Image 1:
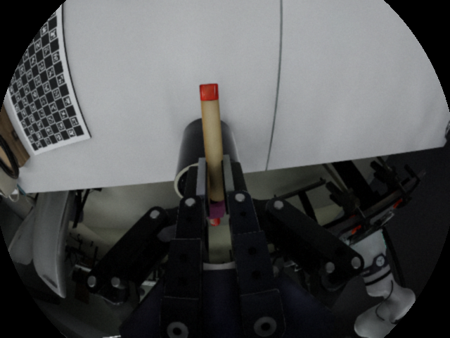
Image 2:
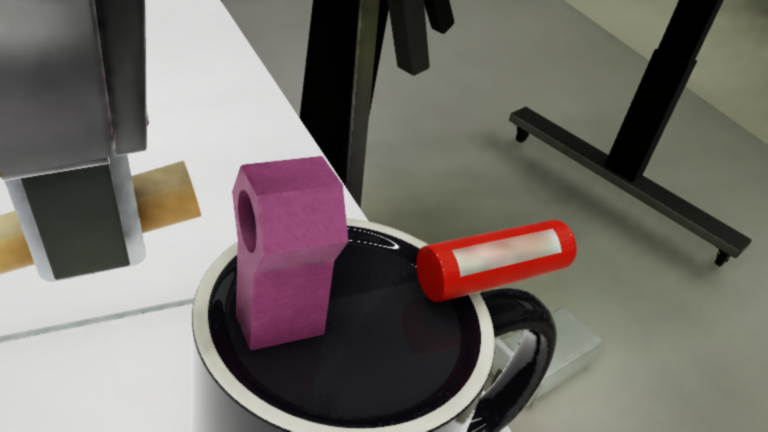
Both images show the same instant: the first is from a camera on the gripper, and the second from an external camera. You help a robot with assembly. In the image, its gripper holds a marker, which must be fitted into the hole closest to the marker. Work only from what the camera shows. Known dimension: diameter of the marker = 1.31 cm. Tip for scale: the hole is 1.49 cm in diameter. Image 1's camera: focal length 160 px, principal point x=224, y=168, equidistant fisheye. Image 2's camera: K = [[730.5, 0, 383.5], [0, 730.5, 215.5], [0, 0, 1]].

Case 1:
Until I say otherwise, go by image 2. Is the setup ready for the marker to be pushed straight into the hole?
Not yet. Tilt the marker's tail end 10 degrees toward the top of the picture and 8 degrees to the near side, pivoting on its leading end. Shift the marker 9.0 mm toward the bottom of the picture and 0.9 mm to the far side. Then push it straight in.
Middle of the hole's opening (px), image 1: x=212, y=196
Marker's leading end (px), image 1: x=218, y=195
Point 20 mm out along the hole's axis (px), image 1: x=210, y=182
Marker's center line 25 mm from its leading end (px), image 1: x=215, y=169
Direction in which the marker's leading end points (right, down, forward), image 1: [0.05, 0.84, 0.54]
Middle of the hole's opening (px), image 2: x=247, y=221
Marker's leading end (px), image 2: x=192, y=188
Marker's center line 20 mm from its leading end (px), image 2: x=101, y=215
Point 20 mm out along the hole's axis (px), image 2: x=158, y=234
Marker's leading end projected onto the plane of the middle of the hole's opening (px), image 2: x=242, y=182
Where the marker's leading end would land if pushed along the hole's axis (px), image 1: x=218, y=203
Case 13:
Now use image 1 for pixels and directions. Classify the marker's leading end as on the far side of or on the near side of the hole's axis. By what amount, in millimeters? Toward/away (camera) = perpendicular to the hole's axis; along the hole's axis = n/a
7.8 mm to the near side
